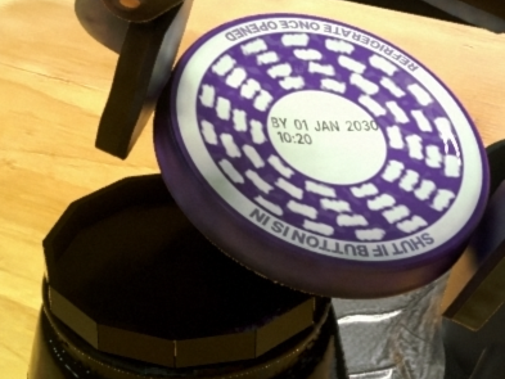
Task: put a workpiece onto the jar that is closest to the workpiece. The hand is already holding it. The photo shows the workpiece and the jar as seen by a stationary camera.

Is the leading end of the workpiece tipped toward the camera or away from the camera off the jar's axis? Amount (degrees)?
away, 17 degrees
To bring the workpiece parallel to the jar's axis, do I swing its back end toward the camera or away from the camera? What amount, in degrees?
away, 17 degrees
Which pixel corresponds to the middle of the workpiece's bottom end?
(315, 158)
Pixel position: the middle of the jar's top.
(185, 246)
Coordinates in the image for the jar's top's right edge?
(331, 250)
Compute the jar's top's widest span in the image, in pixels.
285 px
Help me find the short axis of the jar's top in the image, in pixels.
168 px
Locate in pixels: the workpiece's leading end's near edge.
(304, 294)
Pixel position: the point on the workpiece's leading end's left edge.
(151, 124)
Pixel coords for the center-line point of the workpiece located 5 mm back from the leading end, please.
(323, 142)
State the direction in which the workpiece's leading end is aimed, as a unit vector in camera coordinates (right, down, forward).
[-0.19, 0.66, 0.73]
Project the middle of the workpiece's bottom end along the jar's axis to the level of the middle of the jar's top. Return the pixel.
(311, 244)
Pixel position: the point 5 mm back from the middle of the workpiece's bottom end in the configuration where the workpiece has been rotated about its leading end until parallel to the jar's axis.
(316, 137)
